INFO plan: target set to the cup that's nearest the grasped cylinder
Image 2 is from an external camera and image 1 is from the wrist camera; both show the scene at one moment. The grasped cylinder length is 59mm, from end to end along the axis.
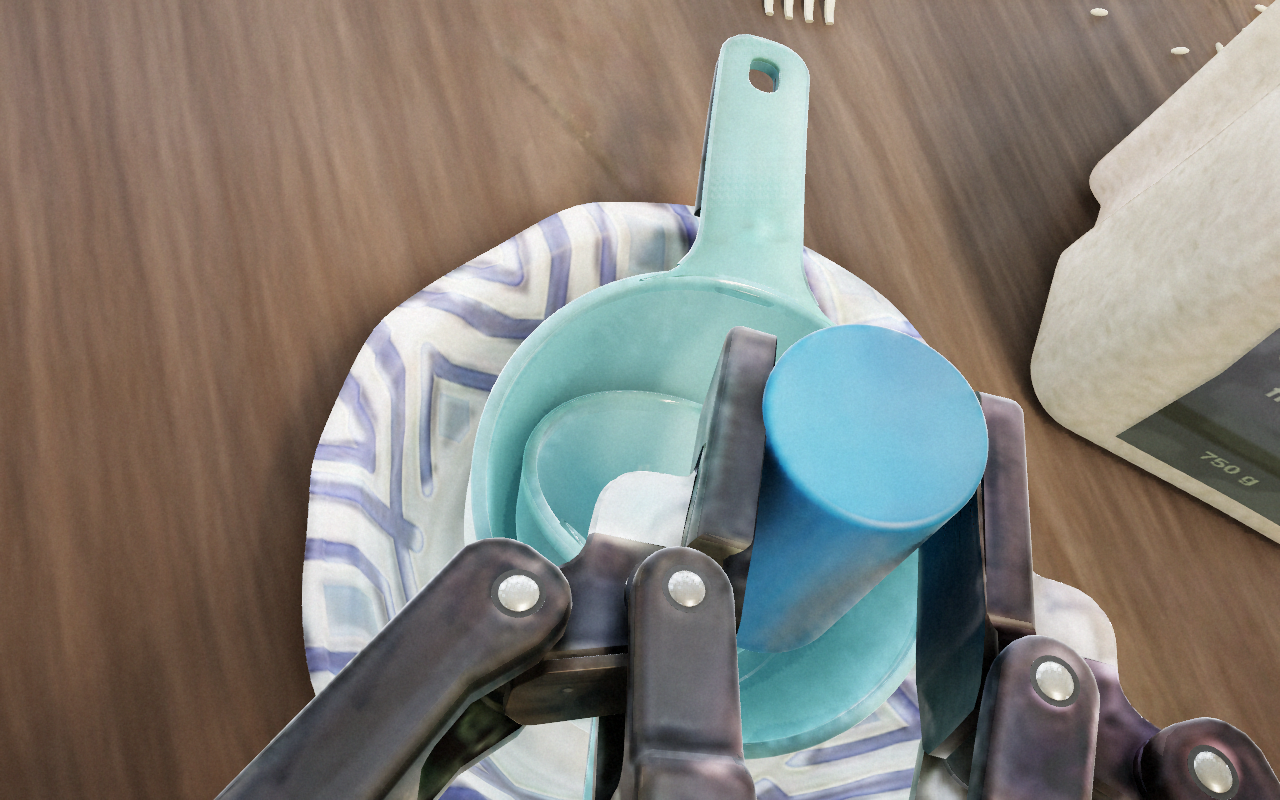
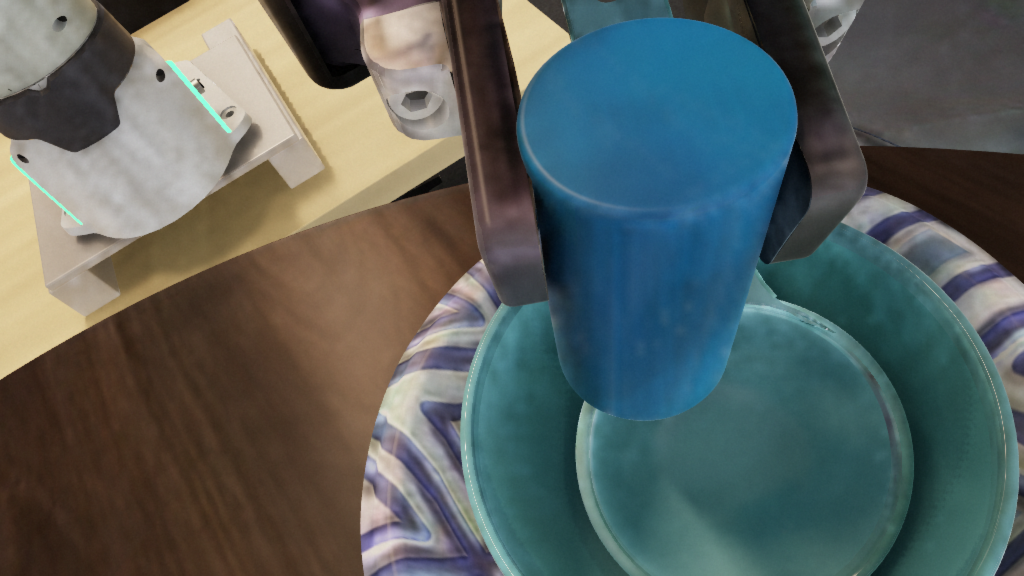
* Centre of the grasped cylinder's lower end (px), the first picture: [761, 569]
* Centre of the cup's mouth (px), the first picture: [725, 493]
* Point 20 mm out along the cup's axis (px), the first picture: [765, 457]
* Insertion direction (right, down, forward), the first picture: [-0.26, 0.38, 0.89]
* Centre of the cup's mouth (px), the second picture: [705, 401]
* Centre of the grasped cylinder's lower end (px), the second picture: [640, 344]
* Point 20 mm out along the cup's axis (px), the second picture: [702, 348]
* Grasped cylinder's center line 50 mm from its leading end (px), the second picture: [648, 163]
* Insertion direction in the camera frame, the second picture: [0.25, 0.53, 0.81]
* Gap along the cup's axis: 2.3 mm
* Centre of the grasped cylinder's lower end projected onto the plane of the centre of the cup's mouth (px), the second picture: [642, 349]
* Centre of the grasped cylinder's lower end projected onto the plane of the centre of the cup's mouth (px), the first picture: [756, 572]
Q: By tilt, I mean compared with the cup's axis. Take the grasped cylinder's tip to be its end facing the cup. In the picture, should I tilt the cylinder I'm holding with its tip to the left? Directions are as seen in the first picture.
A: Yes
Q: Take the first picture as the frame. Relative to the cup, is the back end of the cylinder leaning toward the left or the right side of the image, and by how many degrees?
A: Toward the left side, 5 degrees
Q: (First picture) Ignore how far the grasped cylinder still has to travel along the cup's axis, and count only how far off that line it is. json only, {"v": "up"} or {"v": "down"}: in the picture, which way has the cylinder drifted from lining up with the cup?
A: {"v": "down"}
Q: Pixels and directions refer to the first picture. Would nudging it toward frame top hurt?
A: No
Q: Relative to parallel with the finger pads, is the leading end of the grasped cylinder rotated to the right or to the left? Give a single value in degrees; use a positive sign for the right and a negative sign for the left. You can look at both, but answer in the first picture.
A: -1
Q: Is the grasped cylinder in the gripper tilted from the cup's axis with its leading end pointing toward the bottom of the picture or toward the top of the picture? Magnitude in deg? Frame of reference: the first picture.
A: Down, 5°
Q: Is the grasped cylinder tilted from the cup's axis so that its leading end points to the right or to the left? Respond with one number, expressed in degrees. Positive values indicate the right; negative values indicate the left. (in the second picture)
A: -7
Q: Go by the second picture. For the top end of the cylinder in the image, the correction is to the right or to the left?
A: left
